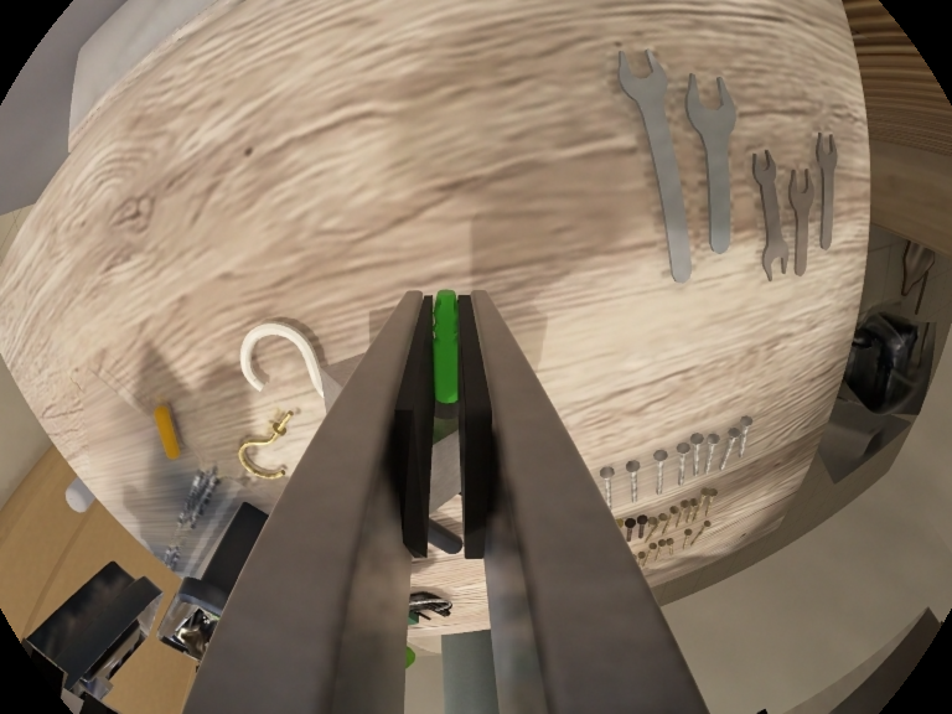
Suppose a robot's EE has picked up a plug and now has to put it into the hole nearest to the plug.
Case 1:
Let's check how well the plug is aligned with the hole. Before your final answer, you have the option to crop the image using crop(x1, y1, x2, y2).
crop(370, 300, 560, 490)
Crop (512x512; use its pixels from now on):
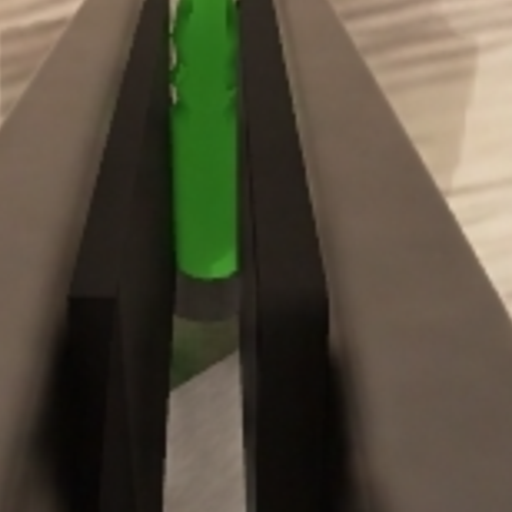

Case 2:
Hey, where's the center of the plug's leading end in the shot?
(209, 258)

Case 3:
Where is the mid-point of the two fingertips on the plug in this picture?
(208, 131)

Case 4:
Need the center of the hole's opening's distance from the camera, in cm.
9.8 cm

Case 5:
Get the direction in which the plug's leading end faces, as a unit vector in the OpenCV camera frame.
[-0.03, 0.87, 0.50]

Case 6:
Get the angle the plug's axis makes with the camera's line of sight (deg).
54.0°

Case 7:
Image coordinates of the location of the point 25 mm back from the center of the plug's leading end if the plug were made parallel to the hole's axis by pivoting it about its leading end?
(227, 11)

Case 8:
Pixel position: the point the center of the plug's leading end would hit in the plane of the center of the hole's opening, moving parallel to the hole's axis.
(207, 292)

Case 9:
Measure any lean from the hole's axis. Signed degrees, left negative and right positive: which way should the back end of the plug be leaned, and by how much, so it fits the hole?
+4.0°

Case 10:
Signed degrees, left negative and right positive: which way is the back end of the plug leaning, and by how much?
-4.0°
